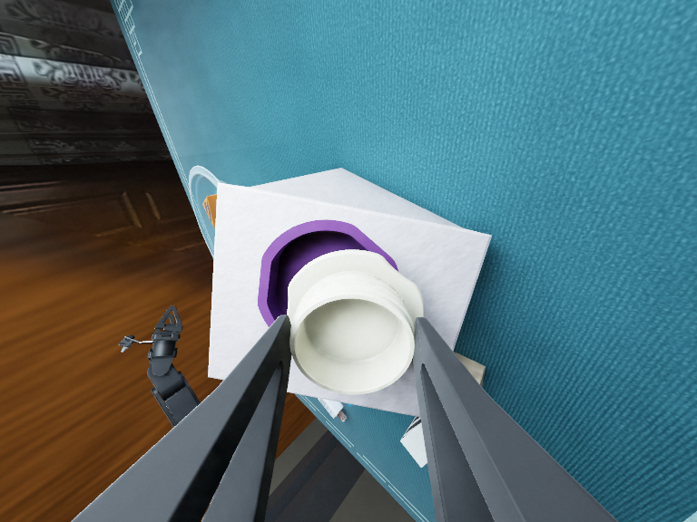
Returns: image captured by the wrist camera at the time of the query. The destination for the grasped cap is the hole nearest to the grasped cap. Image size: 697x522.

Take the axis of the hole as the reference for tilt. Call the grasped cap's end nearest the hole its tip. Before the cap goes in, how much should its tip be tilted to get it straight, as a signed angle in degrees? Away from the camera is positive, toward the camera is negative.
+7°
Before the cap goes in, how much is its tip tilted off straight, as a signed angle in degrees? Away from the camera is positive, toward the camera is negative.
-7°
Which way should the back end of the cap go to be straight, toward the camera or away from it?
Toward the camera, by 7°.
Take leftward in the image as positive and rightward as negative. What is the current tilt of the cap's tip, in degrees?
2°
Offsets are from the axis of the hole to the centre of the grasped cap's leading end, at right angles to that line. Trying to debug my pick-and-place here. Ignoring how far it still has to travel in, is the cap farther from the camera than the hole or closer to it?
Farther
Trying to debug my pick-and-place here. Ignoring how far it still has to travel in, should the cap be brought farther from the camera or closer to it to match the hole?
Closer
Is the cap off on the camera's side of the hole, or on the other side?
the other side
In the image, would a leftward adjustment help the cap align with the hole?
Yes
